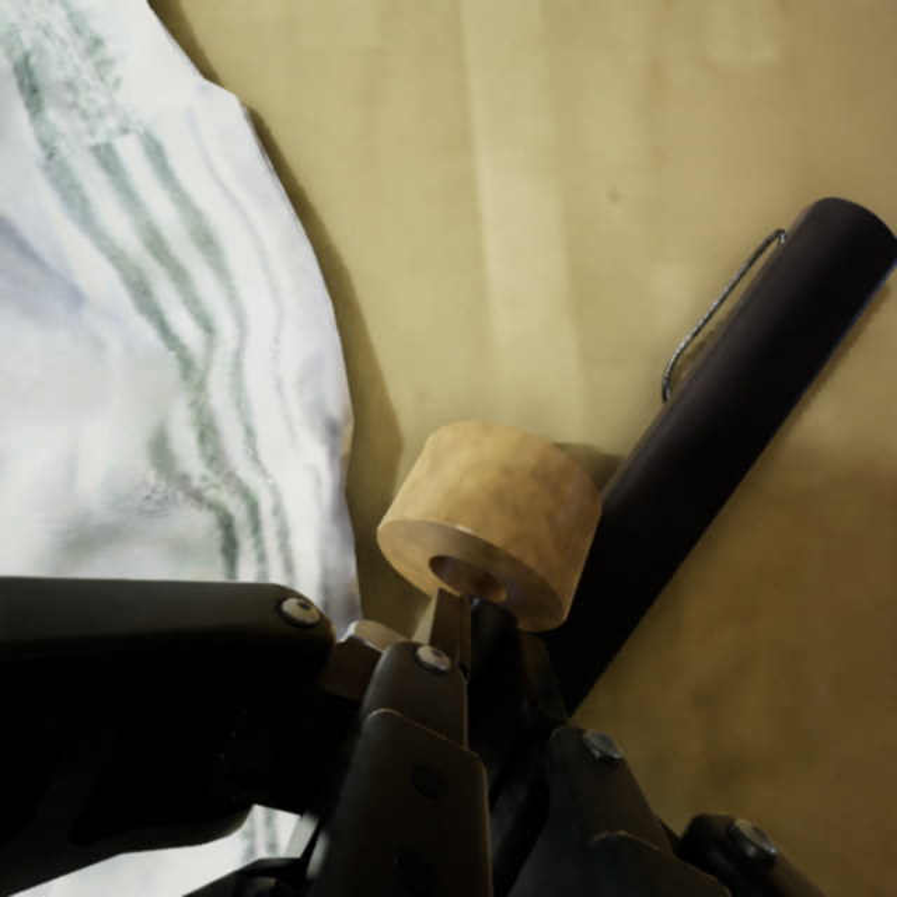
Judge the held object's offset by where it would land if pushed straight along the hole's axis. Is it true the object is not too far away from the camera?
No
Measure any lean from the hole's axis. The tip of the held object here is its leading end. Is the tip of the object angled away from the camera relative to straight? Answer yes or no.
no
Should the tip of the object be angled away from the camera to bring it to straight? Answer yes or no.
yes
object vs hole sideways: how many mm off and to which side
7.0 mm, right
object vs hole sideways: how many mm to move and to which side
7.0 mm, left
